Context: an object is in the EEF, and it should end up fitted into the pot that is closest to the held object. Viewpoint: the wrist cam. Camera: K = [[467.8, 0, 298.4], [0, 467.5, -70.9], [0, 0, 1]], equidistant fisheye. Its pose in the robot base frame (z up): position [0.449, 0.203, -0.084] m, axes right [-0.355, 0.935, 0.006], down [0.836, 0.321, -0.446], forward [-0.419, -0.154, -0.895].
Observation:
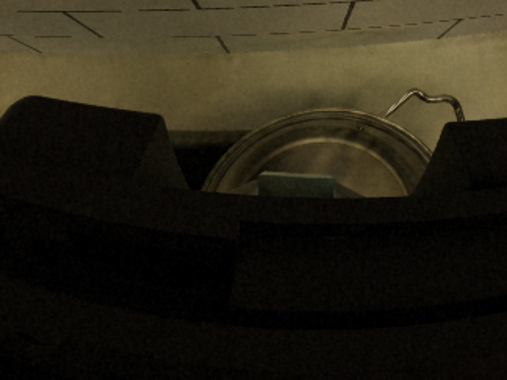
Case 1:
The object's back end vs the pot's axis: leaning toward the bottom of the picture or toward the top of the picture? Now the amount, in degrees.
Unclear from this view: somewhere between 26° up and 4° down. A closer look or another angle would help.
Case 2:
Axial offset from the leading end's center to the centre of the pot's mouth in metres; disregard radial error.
Can't tell exactly when looking along the axis: roughly 0.000 to 0.014 m. A side view would settle it.
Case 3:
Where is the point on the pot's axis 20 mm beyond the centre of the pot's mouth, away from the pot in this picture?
(333, 247)
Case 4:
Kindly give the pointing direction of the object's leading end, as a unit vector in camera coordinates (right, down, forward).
[-0.01, 0.45, 0.90]
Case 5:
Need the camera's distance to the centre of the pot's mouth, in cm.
18.3 cm
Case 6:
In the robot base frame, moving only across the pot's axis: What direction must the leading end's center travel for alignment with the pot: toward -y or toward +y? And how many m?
+y, 0.016 m
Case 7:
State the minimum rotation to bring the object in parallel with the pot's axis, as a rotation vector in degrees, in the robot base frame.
[0, 0, 0]
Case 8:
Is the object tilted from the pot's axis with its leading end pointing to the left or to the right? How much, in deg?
Can't tell exactly from this view: probably between 24° left and 6° right. A closer look or another angle would help.
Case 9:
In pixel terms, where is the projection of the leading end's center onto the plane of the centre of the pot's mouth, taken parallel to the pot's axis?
(295, 202)
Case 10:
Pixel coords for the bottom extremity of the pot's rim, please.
(328, 349)
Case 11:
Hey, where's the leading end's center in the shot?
(295, 204)
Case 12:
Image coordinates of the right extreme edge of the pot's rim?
(456, 226)
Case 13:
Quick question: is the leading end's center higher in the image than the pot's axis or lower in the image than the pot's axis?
Higher
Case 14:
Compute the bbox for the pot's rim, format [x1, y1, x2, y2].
[198, 112, 455, 348]
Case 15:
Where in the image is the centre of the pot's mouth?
(328, 236)
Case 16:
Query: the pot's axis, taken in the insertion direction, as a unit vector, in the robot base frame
[0.00, 0.00, -1.00]
